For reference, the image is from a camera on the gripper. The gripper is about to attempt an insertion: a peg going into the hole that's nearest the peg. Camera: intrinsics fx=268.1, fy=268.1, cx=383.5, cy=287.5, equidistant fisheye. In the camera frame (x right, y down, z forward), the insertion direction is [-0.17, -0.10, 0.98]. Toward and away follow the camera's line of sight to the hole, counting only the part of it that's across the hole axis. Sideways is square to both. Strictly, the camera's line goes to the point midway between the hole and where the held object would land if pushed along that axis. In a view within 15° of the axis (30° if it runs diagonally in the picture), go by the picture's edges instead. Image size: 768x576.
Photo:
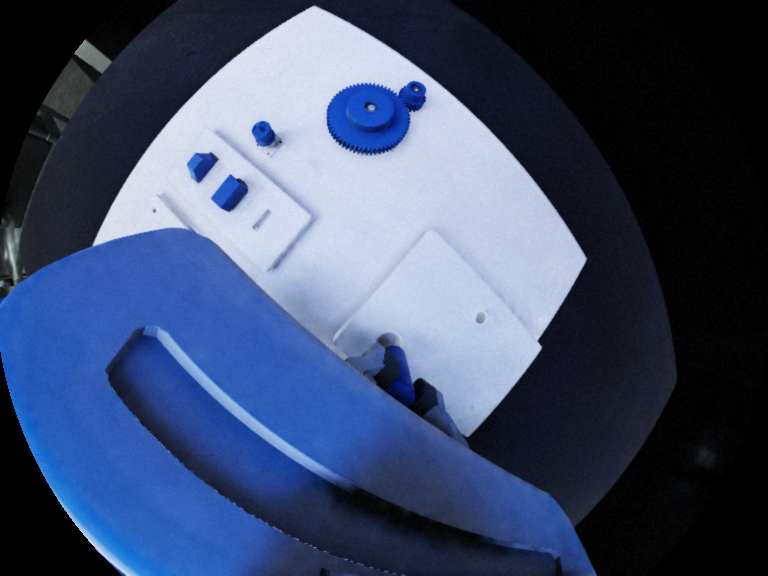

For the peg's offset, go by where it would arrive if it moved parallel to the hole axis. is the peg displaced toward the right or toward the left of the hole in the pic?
toward the left
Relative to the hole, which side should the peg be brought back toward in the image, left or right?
Right
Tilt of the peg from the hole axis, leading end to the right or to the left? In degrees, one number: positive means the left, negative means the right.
-9
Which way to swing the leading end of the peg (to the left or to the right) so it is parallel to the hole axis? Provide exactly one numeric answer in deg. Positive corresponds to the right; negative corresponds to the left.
-9
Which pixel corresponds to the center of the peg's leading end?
[392, 356]
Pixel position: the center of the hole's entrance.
[388, 344]
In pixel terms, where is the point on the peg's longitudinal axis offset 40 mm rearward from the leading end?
[396, 387]
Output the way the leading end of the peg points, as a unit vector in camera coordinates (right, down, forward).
[-0.02, -0.13, 0.99]
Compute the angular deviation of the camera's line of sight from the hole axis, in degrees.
21°
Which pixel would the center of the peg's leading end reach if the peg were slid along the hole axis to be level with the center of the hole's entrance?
[386, 346]
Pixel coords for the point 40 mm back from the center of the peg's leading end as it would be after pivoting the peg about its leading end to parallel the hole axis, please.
[409, 385]
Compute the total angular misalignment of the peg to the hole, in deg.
9°
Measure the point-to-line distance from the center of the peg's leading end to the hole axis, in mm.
1.8 mm
